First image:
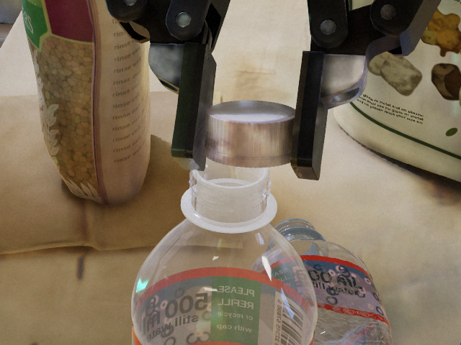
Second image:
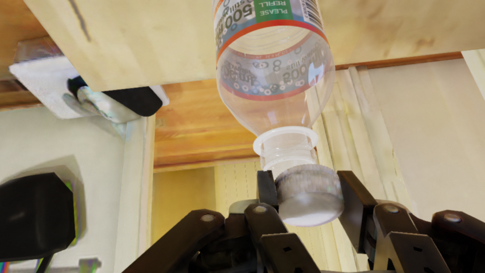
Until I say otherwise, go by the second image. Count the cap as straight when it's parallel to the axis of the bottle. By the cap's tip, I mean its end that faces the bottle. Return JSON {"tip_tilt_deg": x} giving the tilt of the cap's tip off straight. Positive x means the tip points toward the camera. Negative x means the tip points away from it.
{"tip_tilt_deg": -14.7}
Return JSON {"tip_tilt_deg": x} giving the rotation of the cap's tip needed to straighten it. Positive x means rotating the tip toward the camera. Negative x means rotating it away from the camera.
{"tip_tilt_deg": 14.7}
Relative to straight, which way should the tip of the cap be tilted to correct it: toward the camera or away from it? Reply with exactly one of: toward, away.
toward
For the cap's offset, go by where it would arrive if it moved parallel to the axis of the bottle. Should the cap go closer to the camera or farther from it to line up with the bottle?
Closer
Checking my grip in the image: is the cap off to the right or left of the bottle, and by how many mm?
Right, 6 mm
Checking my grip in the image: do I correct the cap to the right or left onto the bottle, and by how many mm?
Left, 6 mm
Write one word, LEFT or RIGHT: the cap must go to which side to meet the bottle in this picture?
LEFT
